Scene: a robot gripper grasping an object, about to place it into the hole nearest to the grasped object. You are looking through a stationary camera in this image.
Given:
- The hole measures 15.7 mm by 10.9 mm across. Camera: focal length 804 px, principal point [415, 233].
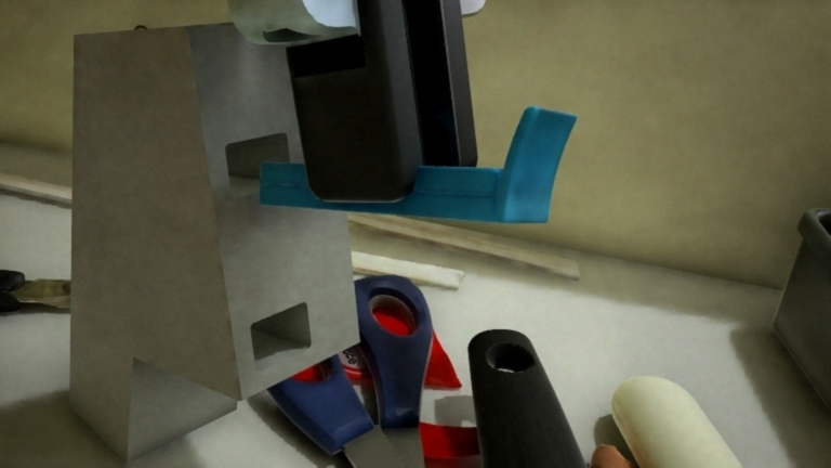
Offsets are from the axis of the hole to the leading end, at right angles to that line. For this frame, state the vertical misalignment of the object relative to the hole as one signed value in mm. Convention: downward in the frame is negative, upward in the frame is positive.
-3.4 mm
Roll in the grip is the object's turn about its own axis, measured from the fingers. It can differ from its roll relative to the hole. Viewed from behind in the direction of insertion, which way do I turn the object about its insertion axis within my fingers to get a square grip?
Anticlockwise
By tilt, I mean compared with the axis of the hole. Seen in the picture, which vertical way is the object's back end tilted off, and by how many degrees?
Up, 3°
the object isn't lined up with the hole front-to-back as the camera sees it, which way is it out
back, away from the camera
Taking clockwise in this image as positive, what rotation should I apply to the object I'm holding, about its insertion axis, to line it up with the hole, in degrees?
-14°
